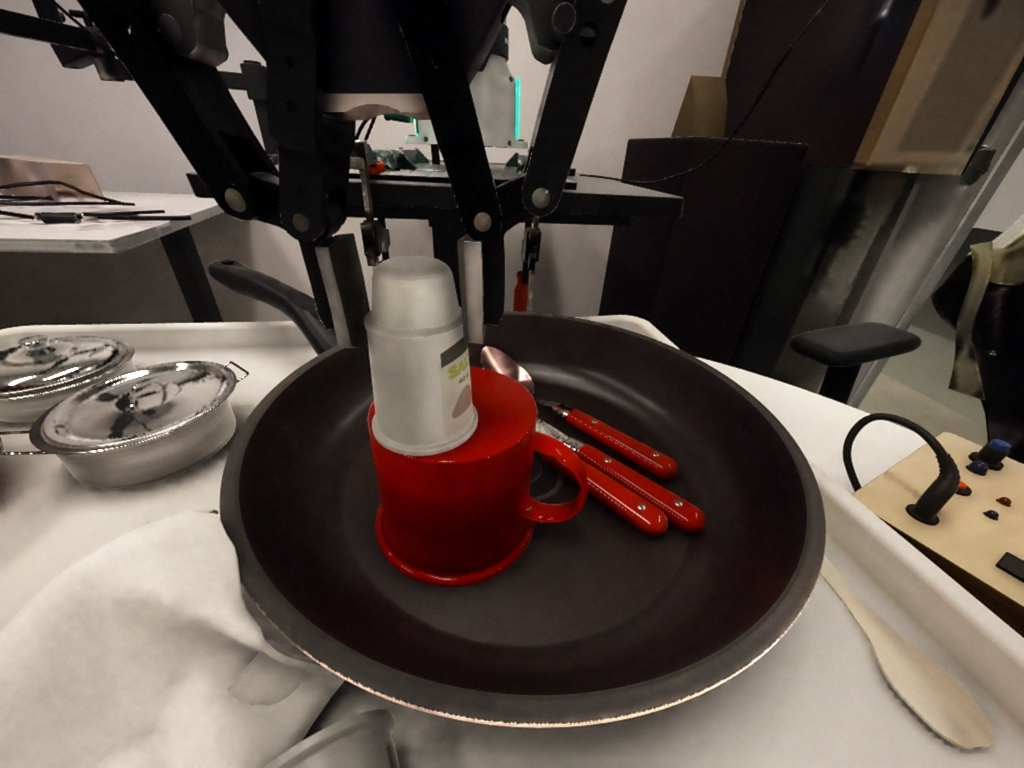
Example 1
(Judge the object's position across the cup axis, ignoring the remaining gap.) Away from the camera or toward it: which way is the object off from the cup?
toward
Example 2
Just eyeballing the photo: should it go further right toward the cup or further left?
It should go further right.
